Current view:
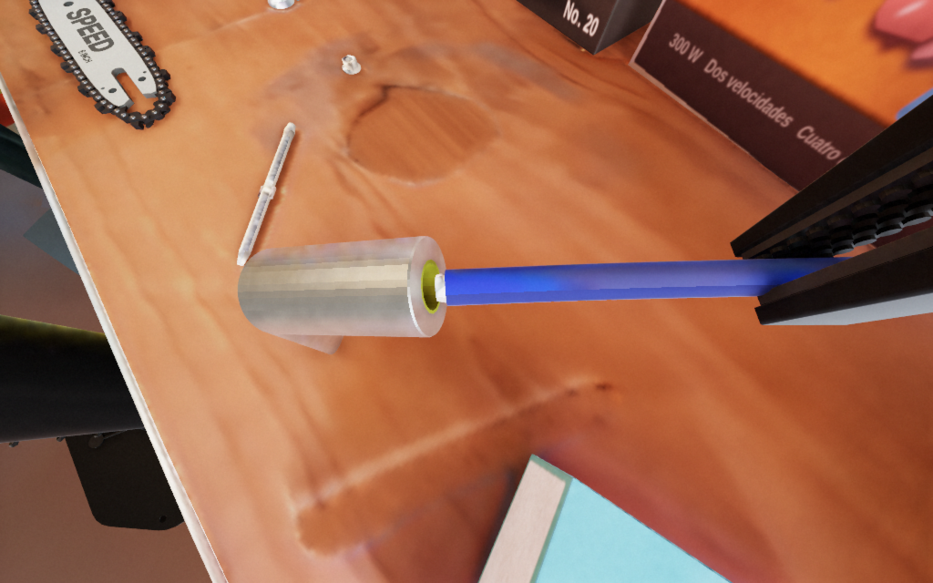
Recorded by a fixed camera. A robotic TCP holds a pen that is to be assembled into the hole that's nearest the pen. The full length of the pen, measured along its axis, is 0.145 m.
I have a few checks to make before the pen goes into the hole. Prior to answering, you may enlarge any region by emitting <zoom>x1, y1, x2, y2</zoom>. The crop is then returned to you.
<zoom>350, 210, 560, 420</zoom>
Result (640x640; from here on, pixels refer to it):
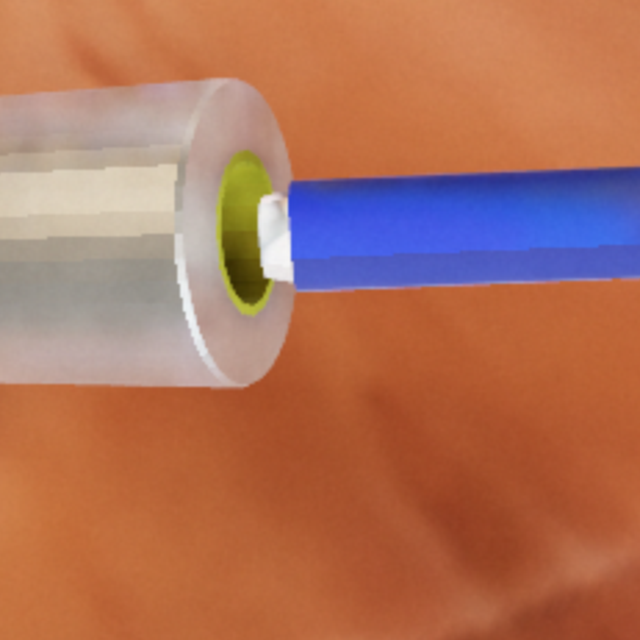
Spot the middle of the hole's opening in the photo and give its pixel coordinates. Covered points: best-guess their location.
(250, 232)
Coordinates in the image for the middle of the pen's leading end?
(263, 237)
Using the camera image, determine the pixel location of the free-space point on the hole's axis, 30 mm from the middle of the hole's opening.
(589, 222)
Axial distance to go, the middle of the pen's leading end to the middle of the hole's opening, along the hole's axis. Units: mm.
3.4 mm
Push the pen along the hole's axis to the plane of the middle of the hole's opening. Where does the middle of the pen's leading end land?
(226, 238)
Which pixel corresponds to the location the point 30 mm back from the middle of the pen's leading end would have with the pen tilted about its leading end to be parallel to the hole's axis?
(636, 226)
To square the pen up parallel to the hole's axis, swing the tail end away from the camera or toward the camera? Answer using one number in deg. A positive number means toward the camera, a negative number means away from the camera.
+14
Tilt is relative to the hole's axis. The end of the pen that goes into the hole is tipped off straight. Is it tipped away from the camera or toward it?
toward
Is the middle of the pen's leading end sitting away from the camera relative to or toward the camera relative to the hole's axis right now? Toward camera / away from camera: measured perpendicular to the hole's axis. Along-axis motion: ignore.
Toward
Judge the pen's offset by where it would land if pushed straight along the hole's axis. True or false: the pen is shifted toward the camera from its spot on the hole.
True
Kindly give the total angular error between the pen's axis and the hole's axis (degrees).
14 deg
